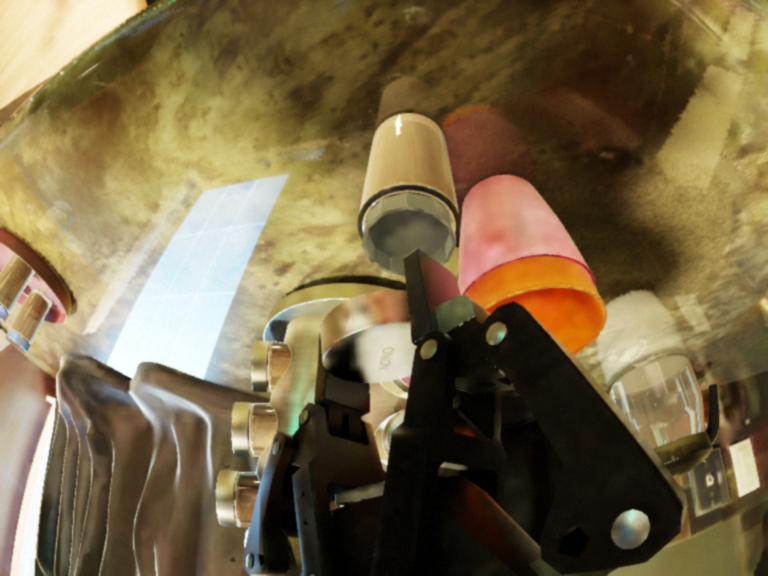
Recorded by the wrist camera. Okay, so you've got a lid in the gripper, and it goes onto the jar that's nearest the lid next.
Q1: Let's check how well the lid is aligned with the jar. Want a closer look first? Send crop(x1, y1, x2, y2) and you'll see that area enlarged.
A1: crop(280, 160, 530, 410)
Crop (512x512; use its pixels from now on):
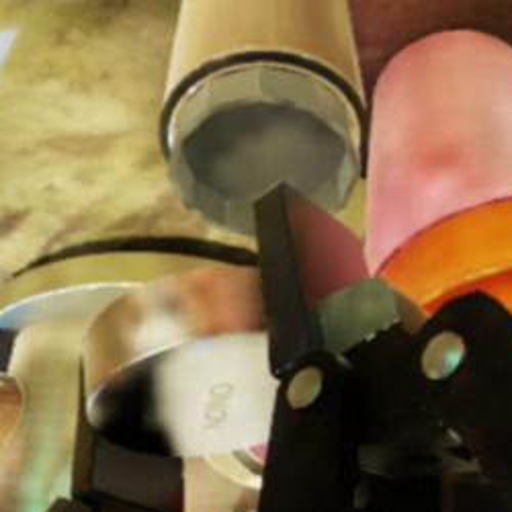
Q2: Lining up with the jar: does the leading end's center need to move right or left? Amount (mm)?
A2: 9.2 mm right
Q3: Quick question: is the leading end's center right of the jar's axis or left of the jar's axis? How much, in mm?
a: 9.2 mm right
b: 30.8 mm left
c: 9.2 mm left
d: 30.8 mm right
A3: c
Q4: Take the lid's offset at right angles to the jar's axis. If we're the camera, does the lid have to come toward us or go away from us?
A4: toward us
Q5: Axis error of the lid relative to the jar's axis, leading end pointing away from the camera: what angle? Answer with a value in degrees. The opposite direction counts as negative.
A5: -2
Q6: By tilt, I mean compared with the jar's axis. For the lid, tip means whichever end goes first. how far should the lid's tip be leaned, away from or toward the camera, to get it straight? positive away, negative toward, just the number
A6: +2°
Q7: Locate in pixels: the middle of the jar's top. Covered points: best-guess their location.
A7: (263, 173)
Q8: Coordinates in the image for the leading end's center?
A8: (205, 342)
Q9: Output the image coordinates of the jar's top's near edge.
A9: (269, 95)
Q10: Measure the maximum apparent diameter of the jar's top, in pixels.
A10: 192
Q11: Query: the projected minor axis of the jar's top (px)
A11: 141
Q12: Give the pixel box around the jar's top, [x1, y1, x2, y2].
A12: [168, 95, 360, 238]
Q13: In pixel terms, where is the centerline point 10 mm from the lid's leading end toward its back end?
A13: (214, 392)
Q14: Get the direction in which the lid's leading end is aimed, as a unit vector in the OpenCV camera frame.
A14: [-0.16, -0.77, 0.62]
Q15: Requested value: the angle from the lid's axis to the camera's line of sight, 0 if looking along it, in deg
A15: 58
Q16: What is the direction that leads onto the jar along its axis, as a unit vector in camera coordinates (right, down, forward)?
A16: [0.06, -0.76, 0.64]
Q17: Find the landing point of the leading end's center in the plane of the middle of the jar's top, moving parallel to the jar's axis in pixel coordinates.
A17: (215, 212)
